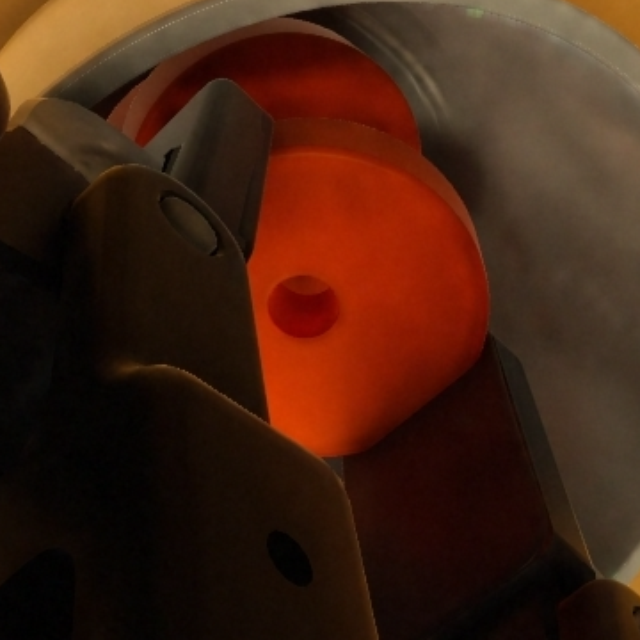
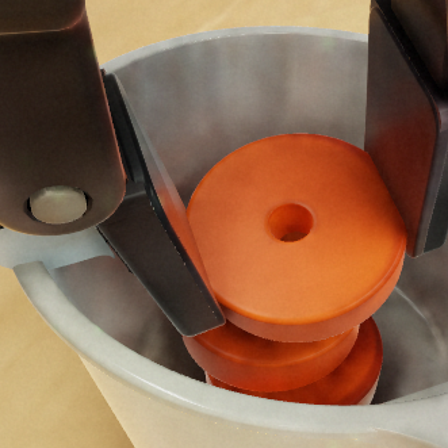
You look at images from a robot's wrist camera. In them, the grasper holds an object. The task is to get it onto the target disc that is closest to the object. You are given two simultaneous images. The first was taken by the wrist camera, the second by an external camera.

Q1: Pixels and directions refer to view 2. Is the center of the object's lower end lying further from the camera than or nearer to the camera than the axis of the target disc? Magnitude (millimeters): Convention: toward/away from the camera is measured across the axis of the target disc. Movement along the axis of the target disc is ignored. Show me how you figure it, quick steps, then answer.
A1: View 2: leading end at (302, 247), target disc at (272, 285)
View 1: leading end at (315, 270), target disc at (281, 183)
Let g be the gap along the axis, d the offset away from view 2's camera, and s the offset to the right in view 2
s ≈ 5.2 mm
In view 2 it looks 6.9 mm out along the axis: 0.65 g + 0.76 d - 0.03 s = 6.9
In view 1 it looks -2.7 mm across the axis (right is positive): 0.99 d - 0.14 s = -2.7
Solving: g = 13.2 mm, d = -2.0 mm
Answer: 2.0 mm nearer
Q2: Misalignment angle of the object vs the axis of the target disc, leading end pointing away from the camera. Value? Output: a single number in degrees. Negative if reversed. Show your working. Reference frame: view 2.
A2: If it were straight, the object would be seen about 45° from end-on
It's seen about 28° from end-on
Its back end leans 45 - 28 = 17° nearer to the camera, so its leading end points further from the camera
Answer: +17
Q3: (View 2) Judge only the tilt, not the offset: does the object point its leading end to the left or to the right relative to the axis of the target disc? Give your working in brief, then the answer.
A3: Leading end at (302, 247)
10 mm back along its center line: (297, 219)
If it were straight, that would be at (304, 206)
The difference has a component of 7.1 px to the left
At about 6.08 px/mm, that's 7.1 / 6.08 = 1.2 mm
Its back end leans asin(1.2 / 10) = 7° that way, so its leading end points to the right
Answer: Right
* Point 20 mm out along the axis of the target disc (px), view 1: (330, 251)
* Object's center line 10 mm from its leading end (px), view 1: (313, 314)
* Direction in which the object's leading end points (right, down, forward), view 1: [0.02, -0.40, 0.91]
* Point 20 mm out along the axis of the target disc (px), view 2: (273, 210)
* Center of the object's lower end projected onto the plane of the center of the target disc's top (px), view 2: (299, 294)
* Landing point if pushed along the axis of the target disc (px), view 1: (284, 225)
